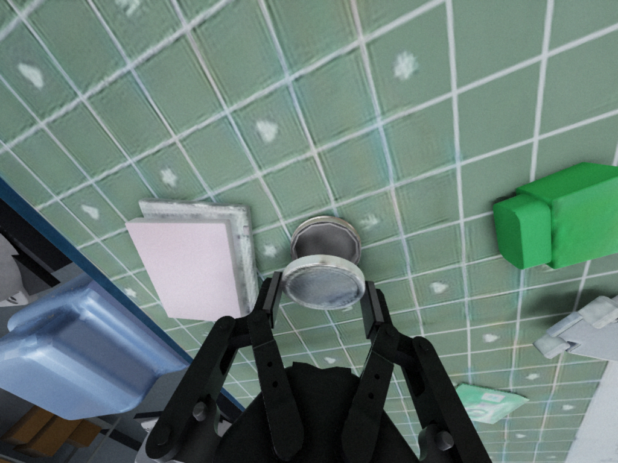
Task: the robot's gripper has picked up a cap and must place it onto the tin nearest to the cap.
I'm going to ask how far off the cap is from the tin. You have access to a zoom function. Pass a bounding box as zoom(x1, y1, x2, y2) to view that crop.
zoom(210, 180, 390, 360)
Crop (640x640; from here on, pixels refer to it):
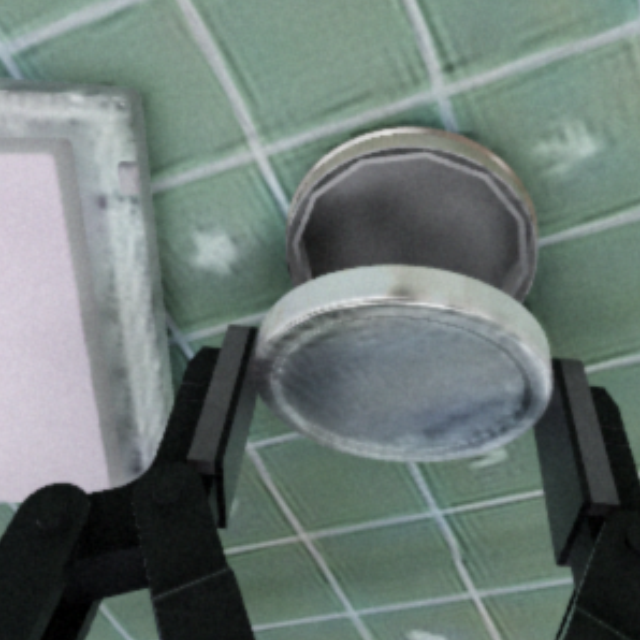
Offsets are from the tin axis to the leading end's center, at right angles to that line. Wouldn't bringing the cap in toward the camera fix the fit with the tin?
Yes
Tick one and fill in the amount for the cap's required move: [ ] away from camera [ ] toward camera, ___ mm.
Toward camera, 11.4 mm
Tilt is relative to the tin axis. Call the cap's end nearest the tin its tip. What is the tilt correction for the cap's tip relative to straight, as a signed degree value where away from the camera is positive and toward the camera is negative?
+15°
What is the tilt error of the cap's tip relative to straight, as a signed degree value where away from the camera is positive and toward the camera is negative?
-15°
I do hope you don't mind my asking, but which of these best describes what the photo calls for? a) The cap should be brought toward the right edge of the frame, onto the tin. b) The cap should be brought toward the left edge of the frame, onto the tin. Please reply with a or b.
a
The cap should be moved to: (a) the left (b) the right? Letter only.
b
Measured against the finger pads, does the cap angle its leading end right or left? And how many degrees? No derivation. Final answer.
0 degrees
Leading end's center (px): (400, 359)
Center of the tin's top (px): (409, 259)
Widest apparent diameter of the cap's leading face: 292 px
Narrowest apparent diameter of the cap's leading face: 166 px
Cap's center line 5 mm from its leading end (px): (400, 378)
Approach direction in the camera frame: [0.08, -0.47, 0.88]
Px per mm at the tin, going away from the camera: 3.3
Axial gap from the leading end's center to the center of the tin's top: 24.2 mm
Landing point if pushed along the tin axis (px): (403, 295)
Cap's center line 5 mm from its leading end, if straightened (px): (400, 374)
